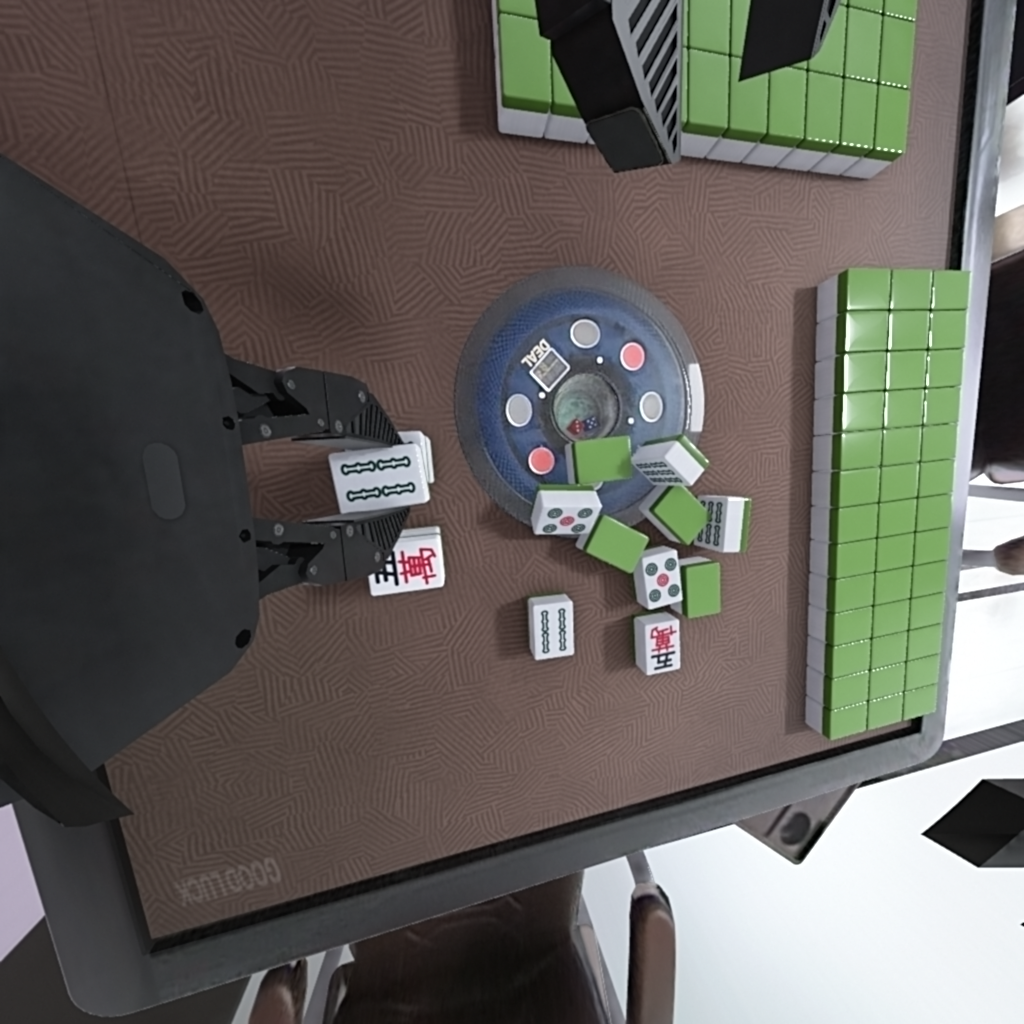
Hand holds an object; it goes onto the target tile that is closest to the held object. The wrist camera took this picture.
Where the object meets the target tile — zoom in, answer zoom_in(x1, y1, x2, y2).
zoom_in(310, 440, 460, 590)
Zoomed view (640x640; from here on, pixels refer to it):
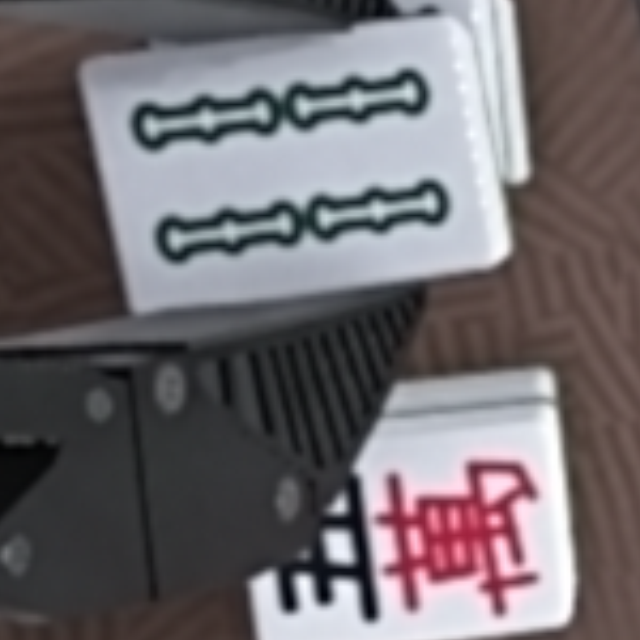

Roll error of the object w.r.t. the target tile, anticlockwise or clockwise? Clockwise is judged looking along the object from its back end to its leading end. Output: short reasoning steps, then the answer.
Across its leading end, its midline runs from [311, 50] to [356, 279]
Matched to the target tile, that would run from [321, 49] to [345, 280]
So it's rolled about 5° anticlockwise
So: Anticlockwise

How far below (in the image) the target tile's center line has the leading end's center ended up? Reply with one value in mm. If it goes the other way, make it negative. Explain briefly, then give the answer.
Leading end at [333, 166], target tile at [322, 82]
Gap along the axis ≈ 2.6 mm
Pushed straight on, it lands at [337, 166]
Its miss has a component of 83.6 px toward the bottom of the picture
Scale that way ≈ 6.44 px/mm
Offset = 83.6 / 6.44 = 13.0 mm
So: 13.0

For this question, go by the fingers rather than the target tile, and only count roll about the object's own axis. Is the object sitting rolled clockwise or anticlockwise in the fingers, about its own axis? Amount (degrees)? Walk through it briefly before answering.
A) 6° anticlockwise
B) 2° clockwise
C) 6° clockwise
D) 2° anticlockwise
Across its leading end, its midline runs from [311, 50] to [356, 279]
Square in the fingers, that would run from [323, 49] to [344, 280]
So it's rolled about 6° anticlockwise
So: A

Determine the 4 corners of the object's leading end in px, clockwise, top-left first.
[139, 71], [476, 29], [516, 254], [189, 304]

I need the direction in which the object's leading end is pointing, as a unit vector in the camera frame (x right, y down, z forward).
[-0.17, -0.10, 0.98]

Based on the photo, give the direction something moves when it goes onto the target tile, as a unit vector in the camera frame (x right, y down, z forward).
[-0.17, -0.10, 0.98]

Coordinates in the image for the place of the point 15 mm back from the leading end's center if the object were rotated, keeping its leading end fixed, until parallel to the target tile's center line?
[310, 165]

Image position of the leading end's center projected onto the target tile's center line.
[318, 81]
